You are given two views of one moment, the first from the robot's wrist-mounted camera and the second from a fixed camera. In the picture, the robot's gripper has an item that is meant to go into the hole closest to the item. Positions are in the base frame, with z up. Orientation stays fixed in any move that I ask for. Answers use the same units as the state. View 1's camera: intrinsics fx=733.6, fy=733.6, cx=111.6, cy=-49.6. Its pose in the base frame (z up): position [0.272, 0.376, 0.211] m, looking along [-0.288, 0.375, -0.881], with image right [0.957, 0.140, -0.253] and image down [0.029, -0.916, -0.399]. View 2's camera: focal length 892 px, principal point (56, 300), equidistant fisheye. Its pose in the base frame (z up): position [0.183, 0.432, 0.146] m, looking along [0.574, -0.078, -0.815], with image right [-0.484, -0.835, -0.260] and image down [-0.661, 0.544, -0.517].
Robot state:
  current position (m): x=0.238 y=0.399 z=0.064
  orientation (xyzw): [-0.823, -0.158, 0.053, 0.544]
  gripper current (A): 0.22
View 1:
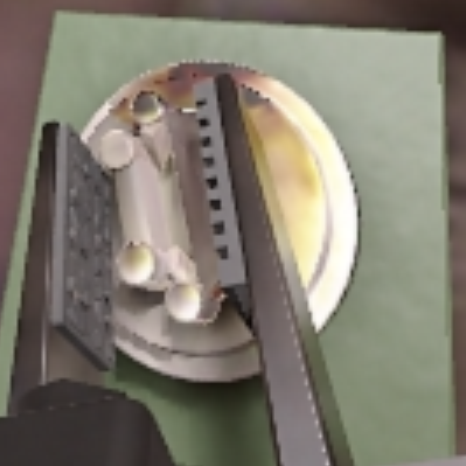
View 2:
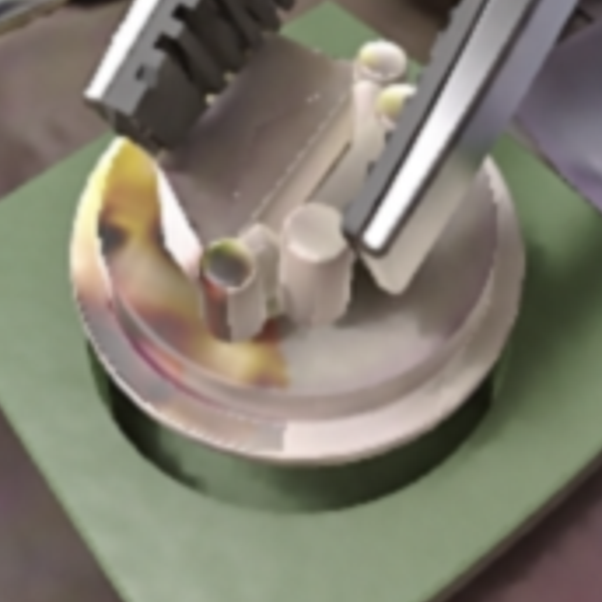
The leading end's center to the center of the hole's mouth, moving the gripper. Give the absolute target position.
x=0.238 y=0.400 z=0.050
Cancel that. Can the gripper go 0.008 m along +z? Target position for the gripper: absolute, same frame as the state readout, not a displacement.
x=0.238 y=0.399 z=0.072
